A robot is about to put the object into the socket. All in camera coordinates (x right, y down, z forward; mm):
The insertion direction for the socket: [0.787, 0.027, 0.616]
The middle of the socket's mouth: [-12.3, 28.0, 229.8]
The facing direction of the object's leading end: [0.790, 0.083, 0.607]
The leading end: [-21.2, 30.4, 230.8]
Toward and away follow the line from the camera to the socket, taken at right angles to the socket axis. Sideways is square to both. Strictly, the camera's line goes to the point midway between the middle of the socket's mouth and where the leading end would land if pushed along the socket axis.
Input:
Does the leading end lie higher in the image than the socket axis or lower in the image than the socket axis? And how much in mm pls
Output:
lower, 2 mm

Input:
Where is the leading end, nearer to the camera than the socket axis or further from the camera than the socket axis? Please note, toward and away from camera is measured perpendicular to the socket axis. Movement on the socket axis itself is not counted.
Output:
further

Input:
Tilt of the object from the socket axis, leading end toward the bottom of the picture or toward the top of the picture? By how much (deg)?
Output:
down, 3°
